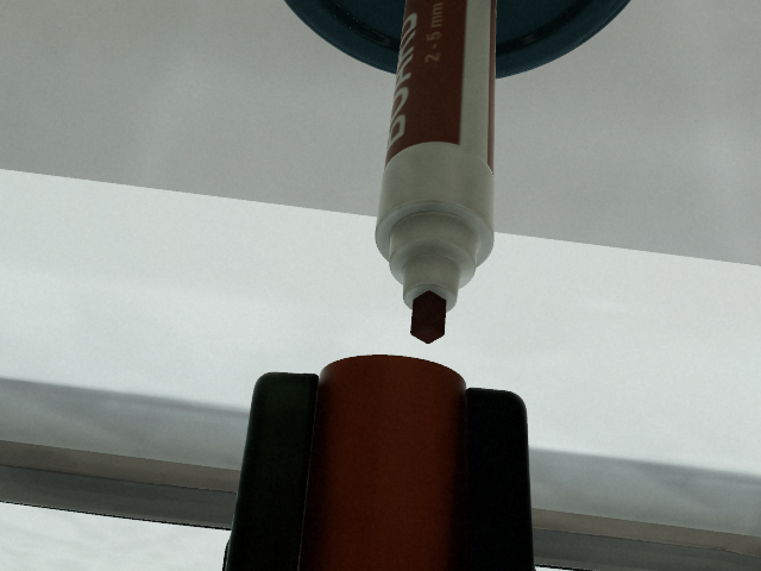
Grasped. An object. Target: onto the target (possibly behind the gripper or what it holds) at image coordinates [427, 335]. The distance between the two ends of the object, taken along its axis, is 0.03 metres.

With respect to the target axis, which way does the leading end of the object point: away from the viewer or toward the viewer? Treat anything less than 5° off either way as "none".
Toward
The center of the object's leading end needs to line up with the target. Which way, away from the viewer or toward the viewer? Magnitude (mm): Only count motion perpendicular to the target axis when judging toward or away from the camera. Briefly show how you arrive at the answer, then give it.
Leading end at (392, 380), target at (427, 335)
Gap along the axis ≈ 11.8 mm
Pushed straight on, it lands at (400, 303)
Its miss has a component of 29.4 px toward the viewer
Scale that way ≈ 4.39 px/mm
Offset = 29.4 / 4.39 = 6.7 mm
Answer: 6.7 mm away
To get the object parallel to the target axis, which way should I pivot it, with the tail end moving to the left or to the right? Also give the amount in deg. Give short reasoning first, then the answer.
Leading end at (392, 380)
20 mm back along its center line: (381, 547)
If it were straight, that would be at (377, 535)
The difference has a component of 3.6 px to the right
At about 8.99 px/mm, that's 3.6 / 8.99 = 0.4 mm
Its tail end leans asin(0.4 / 20) = 1° that way, so its leading end points to the left
Answer: 1° left
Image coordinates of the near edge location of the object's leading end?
(394, 353)
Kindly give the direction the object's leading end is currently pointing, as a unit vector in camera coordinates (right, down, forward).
[0.07, -0.90, 0.43]
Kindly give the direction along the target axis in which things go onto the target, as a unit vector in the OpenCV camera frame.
[0.09, -0.78, 0.62]
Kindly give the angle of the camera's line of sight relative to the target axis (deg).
55
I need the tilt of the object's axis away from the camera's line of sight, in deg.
71
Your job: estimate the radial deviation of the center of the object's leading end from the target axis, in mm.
7.8
